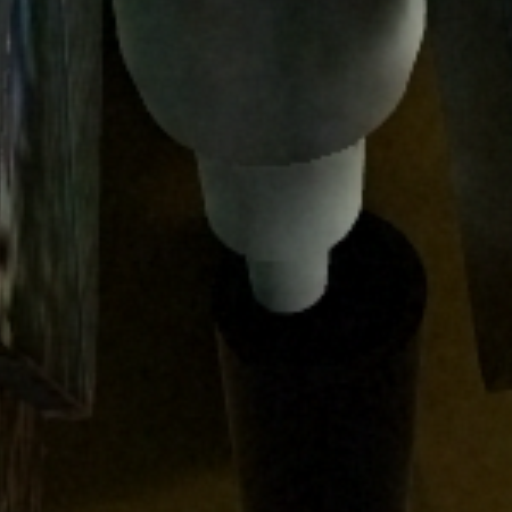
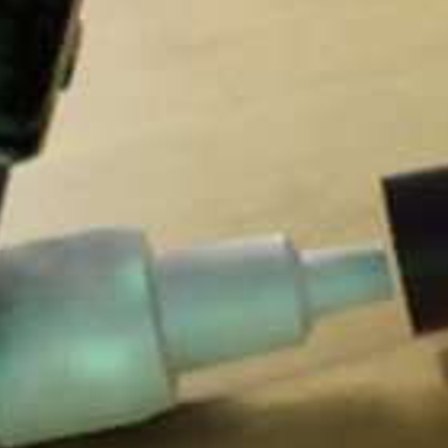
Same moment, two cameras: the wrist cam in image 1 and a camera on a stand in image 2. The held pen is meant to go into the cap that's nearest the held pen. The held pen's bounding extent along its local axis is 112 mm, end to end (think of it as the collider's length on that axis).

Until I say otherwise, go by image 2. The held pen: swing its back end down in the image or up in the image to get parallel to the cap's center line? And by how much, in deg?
0°
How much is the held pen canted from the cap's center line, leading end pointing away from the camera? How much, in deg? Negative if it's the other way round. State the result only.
1
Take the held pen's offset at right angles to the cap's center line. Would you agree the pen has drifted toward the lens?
Yes
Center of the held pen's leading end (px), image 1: (289, 280)
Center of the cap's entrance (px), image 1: (320, 288)
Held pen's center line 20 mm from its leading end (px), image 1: (276, 65)
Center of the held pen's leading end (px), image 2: (389, 270)
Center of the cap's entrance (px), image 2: (397, 257)
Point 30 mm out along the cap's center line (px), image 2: (62, 327)
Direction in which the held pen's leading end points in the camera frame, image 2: [0.98, -0.20, -0.03]
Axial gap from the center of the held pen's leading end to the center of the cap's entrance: 0.9 mm
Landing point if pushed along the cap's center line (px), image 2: (399, 267)
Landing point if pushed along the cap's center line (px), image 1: (289, 289)
